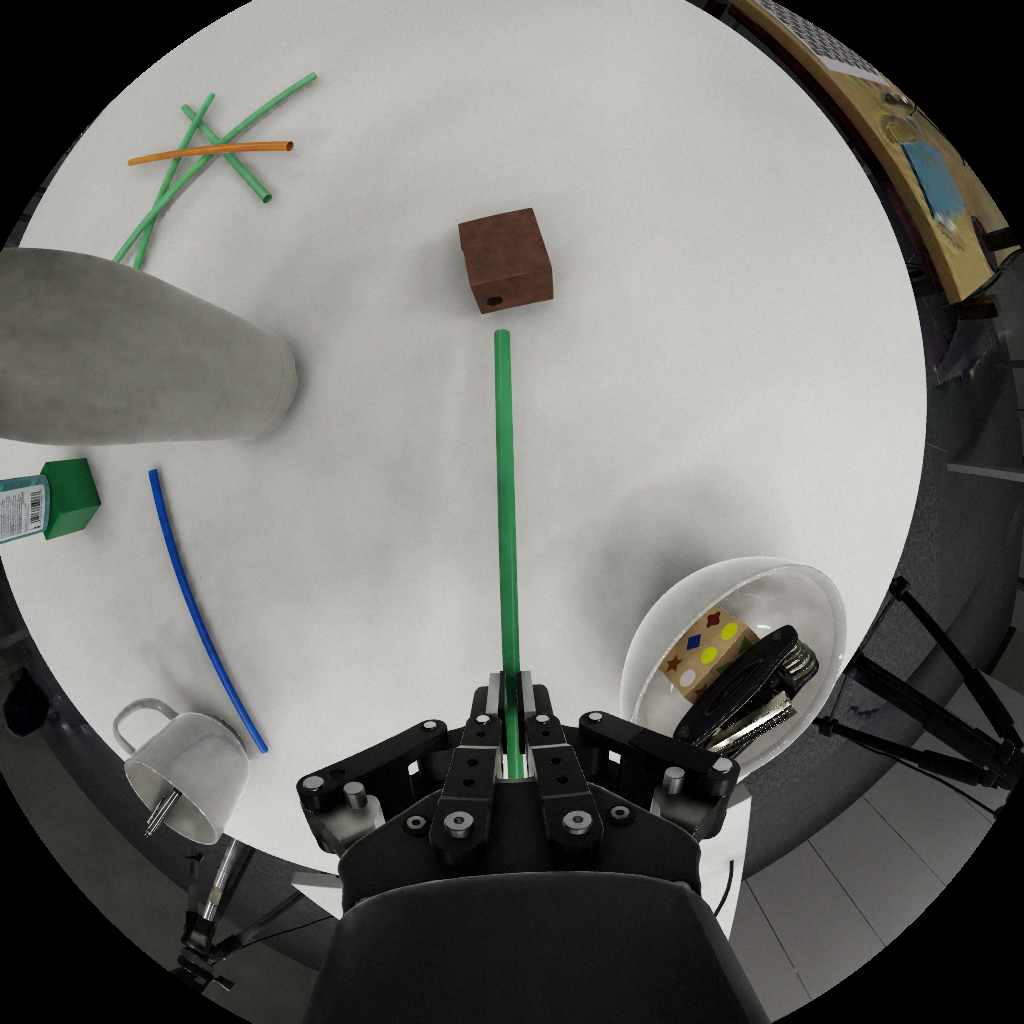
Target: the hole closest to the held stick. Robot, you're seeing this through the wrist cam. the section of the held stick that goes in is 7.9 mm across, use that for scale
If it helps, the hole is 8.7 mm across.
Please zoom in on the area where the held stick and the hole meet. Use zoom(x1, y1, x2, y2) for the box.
zoom(440, 270, 570, 400)
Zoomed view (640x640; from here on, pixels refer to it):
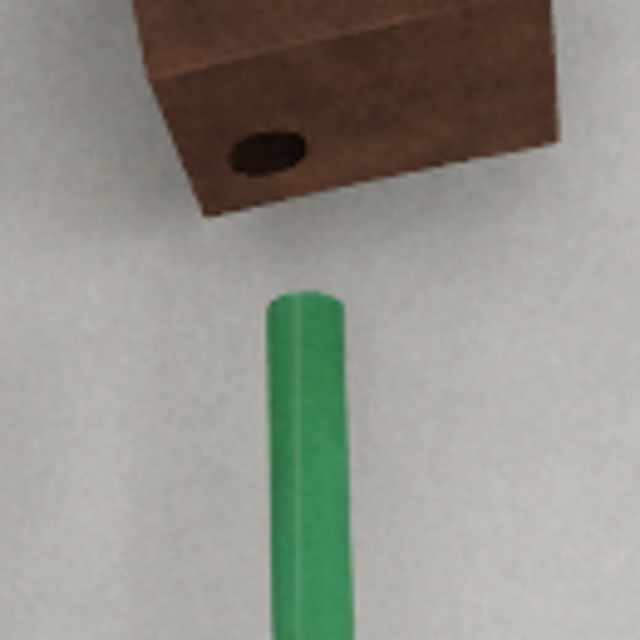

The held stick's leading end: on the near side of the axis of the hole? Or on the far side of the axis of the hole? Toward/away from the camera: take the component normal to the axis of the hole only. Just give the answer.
Near side

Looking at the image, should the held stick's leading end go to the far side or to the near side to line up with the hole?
Far side

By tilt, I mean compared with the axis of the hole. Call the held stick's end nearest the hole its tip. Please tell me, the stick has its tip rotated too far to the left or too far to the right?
Too far to the right.

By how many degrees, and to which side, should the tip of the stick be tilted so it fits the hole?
8.9° to the left

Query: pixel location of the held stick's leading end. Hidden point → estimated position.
(305, 310)

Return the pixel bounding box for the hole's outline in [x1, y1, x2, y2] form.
[226, 130, 307, 175]

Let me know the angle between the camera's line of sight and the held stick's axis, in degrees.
61.0

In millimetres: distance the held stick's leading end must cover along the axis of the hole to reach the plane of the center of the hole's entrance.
24 mm

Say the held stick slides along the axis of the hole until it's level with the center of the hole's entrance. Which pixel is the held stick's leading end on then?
(264, 119)

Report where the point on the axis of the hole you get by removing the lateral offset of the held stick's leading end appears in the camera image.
(307, 341)

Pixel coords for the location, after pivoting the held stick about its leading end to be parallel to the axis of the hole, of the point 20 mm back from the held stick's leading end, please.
(342, 487)
